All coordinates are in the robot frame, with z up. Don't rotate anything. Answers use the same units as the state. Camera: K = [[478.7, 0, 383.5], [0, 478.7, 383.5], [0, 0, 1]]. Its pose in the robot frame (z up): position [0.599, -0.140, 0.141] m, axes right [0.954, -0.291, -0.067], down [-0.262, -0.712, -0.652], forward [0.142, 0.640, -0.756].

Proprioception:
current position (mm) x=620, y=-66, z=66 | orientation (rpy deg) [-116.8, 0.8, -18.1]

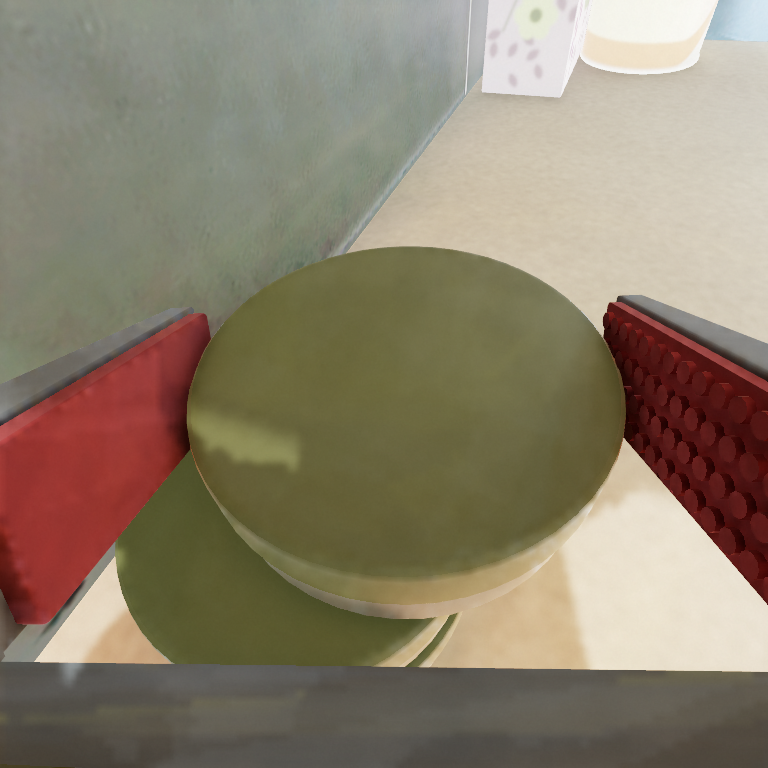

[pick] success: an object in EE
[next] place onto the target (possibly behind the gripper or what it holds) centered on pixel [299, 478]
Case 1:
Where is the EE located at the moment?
x=620, y=-66, z=66
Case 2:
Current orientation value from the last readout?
[-116.8, 0.8, -18.1]
